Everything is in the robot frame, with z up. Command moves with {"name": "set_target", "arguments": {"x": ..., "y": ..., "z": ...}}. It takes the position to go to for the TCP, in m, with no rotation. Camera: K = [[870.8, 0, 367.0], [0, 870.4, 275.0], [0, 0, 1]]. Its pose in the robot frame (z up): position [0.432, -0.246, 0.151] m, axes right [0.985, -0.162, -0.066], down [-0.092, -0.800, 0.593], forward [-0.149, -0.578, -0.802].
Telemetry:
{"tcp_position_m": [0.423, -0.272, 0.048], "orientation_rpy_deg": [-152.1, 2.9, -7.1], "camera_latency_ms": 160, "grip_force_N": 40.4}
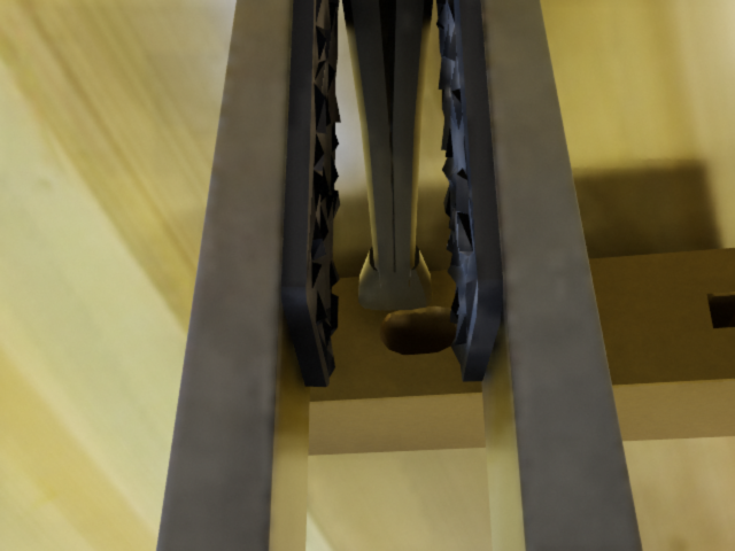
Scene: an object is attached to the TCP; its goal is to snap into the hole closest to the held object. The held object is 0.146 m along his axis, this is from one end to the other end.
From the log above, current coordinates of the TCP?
[0.423, -0.272, 0.048]
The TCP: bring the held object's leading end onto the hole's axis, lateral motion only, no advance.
{"name": "set_target", "arguments": {"x": 0.427, "y": -0.274, "z": 0.052}}
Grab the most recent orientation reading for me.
[-152.1, 2.9, -7.1]
